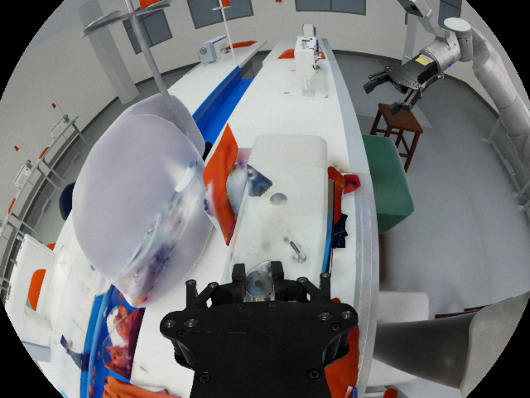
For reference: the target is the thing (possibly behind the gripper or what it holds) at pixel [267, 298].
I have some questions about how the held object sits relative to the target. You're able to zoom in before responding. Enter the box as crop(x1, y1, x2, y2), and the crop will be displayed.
crop(210, 230, 310, 330)
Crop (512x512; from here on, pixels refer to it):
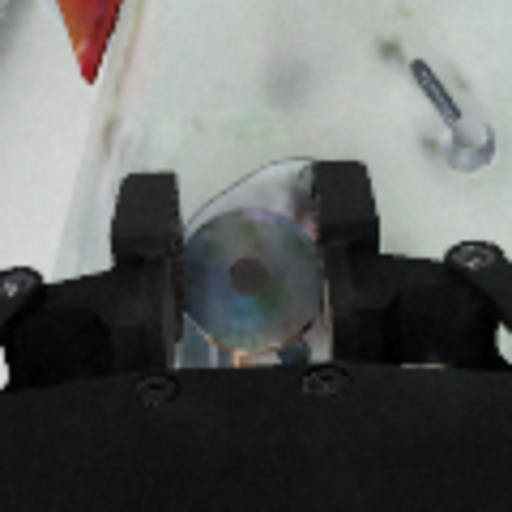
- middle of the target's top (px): (293, 352)
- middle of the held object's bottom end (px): (253, 287)
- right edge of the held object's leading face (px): (325, 287)
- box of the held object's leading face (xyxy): [183, 220, 323, 356]
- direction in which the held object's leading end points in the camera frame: [0.02, 0.55, 0.84]
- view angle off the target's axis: 9°
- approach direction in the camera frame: [0.15, 0.56, 0.81]
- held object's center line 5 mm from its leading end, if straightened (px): (247, 282)
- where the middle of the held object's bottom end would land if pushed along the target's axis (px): (277, 308)

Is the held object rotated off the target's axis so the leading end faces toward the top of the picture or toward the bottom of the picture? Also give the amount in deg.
up, 1°

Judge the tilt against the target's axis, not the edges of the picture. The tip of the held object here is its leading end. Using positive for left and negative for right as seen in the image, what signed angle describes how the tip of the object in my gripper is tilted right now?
7°

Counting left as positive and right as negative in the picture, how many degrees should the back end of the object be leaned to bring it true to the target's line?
7°

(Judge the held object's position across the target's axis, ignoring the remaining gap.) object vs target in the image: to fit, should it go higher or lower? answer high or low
low

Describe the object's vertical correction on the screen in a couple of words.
Move it down
